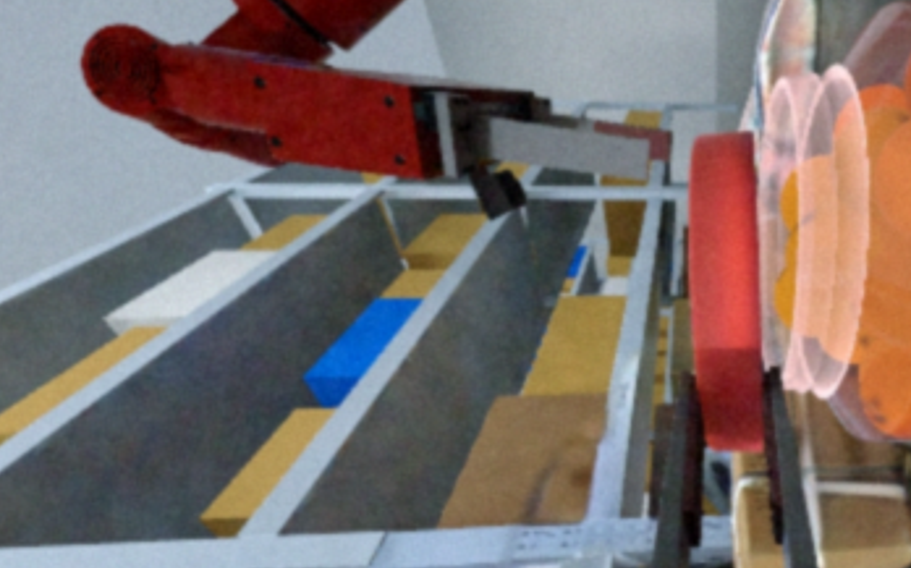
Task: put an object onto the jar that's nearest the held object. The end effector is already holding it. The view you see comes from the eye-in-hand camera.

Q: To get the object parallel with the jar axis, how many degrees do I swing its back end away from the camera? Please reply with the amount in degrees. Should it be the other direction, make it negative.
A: -5
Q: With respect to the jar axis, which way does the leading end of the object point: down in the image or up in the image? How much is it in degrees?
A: 2° up
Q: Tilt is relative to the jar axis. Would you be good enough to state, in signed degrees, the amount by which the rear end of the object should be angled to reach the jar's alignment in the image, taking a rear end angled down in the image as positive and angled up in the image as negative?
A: -2°
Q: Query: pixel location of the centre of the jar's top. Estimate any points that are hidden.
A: (772,245)
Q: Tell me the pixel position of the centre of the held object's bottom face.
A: (757,299)
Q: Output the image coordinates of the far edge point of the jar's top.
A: (756,251)
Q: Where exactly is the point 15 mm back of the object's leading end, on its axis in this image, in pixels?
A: (721,300)
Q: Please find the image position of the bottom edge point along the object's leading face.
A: (761,443)
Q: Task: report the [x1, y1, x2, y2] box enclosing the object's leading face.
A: [752, 130, 763, 450]
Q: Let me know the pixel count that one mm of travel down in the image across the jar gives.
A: 2.5
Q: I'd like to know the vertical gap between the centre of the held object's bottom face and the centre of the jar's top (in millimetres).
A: 7
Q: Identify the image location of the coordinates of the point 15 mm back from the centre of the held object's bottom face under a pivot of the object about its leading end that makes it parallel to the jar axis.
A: (721,299)
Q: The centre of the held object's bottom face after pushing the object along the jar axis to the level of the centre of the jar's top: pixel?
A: (774,299)
